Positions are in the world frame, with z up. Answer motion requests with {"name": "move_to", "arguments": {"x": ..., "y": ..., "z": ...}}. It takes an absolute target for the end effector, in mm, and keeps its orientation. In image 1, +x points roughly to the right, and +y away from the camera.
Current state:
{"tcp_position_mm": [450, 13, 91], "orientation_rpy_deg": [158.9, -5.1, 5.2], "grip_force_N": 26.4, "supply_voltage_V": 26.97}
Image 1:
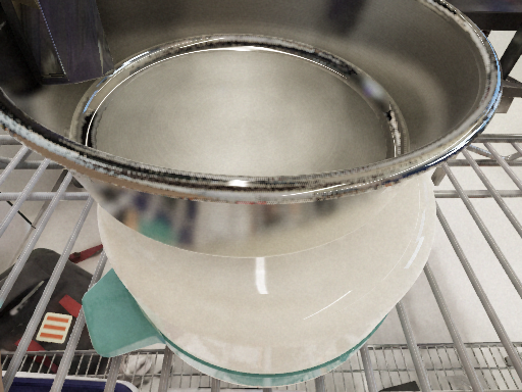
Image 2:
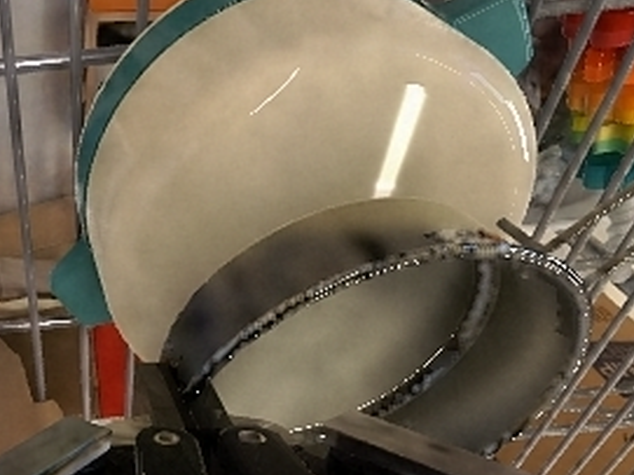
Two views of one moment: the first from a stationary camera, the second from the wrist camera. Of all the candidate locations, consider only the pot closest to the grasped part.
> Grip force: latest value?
26.4 N

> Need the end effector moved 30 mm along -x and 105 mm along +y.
{"name": "move_to", "arguments": {"x": 420, "y": 118, "z": 91}}

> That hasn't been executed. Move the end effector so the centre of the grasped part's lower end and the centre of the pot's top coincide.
{"name": "move_to", "arguments": {"x": 456, "y": 20, "z": 71}}
